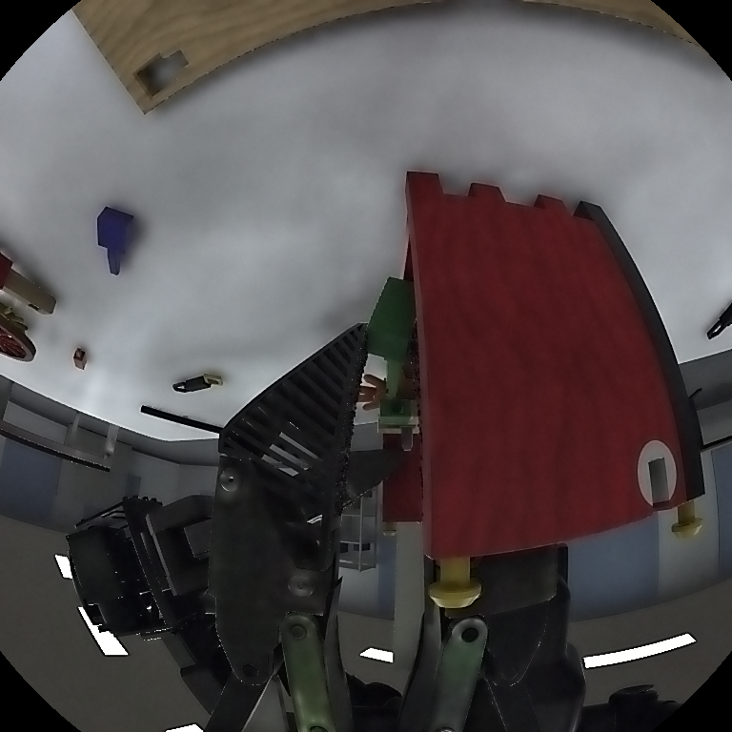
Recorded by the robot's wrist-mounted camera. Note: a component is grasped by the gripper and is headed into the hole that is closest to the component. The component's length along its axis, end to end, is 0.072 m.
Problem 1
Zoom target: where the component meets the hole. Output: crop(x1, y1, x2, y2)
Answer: crop(320, 340, 420, 440)
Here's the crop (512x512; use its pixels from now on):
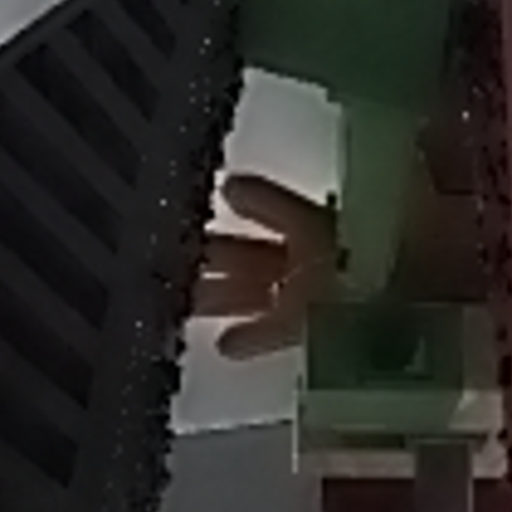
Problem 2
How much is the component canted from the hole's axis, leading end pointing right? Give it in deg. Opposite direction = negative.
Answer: +1
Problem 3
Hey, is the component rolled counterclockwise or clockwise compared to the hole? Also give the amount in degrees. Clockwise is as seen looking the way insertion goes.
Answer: clockwise, 17 degrees
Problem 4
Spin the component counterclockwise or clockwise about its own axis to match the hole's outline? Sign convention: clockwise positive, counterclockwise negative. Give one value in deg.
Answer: -17
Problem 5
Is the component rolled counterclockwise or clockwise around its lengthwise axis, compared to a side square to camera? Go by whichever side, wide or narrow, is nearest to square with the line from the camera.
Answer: clockwise
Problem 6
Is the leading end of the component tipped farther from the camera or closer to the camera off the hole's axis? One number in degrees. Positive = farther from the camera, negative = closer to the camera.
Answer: -5
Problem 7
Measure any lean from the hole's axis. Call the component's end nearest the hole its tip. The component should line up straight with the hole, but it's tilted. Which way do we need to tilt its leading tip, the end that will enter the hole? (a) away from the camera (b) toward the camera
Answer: a
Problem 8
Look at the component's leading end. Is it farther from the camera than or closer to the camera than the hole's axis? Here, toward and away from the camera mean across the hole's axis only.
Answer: farther
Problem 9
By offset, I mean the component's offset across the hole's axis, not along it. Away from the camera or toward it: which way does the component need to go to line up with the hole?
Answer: toward
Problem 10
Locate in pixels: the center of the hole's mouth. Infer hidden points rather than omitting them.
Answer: [396, 347]
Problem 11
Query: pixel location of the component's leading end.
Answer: [362, 285]
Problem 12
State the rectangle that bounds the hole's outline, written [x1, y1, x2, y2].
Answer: [363, 320, 429, 374]
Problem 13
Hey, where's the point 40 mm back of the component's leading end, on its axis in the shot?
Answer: [393, 46]
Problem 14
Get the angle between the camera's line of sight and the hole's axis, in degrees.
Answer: 20 degrees
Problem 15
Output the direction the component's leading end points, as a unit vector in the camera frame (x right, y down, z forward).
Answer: [0.01, 0.52, 0.85]
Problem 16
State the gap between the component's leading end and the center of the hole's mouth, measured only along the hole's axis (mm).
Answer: 2.1 mm
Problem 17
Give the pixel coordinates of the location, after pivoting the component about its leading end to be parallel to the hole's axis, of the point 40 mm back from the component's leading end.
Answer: [398, 86]
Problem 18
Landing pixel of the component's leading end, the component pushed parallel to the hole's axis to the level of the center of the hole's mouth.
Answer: [360, 293]
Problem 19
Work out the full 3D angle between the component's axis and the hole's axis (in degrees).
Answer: 5 degrees
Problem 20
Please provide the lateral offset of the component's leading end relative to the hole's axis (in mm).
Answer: 6.4 mm
